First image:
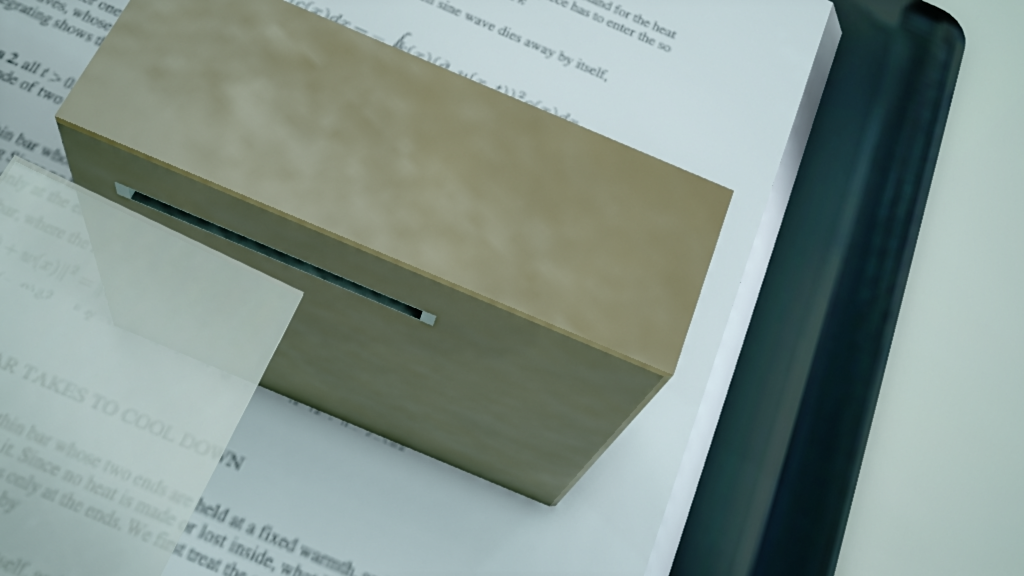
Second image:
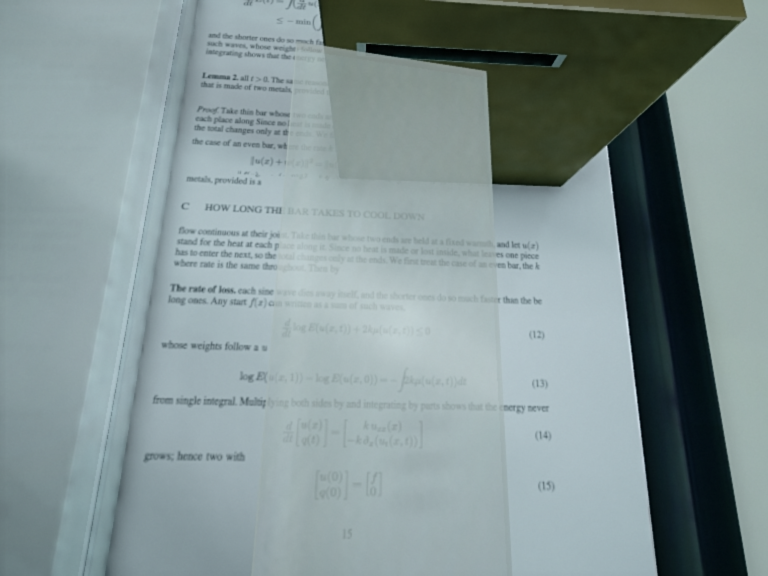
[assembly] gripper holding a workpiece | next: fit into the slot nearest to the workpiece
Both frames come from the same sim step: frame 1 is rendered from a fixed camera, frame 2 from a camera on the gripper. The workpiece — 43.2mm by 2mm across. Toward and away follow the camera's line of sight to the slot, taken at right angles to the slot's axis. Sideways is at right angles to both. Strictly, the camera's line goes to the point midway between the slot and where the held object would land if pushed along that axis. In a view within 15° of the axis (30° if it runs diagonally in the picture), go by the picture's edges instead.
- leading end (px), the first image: (161, 227)
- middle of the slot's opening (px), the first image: (275, 254)
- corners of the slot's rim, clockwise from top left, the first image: (128, 187), (422, 311), (419, 319), (130, 198)
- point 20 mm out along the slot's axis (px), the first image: (212, 376)
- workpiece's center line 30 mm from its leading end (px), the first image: (50, 415)
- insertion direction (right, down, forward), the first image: [0.34, -0.83, 0.44]
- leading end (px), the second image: (394, 60)
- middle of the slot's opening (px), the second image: (461, 55)
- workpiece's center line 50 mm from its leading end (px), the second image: (391, 274)
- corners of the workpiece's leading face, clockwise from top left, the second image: (296, 41), (486, 71), (482, 77), (296, 49)
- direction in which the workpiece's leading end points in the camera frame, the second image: [0.02, -0.98, 0.22]
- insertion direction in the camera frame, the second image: [0.01, -0.98, 0.21]
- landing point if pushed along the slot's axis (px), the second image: (394, 48)
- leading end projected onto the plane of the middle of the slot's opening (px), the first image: (172, 208)
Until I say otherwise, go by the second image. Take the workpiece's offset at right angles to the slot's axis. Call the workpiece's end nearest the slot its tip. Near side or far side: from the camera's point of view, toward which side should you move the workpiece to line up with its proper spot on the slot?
Far side
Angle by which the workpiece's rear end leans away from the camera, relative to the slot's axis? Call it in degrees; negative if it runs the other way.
-1
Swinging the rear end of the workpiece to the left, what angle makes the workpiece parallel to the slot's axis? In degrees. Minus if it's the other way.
0
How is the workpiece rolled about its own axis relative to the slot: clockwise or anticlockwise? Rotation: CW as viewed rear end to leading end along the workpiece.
clockwise
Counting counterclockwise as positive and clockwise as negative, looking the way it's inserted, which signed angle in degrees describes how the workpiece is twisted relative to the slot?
-6°
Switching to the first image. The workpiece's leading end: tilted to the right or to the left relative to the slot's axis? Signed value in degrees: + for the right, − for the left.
0
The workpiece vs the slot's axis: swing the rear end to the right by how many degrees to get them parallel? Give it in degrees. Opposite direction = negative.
0
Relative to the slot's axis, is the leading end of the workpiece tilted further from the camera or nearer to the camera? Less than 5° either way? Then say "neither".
neither
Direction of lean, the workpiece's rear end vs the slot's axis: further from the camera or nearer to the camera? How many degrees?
0°
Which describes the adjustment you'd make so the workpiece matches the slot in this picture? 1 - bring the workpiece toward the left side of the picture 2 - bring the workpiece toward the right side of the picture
2
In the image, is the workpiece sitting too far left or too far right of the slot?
Left
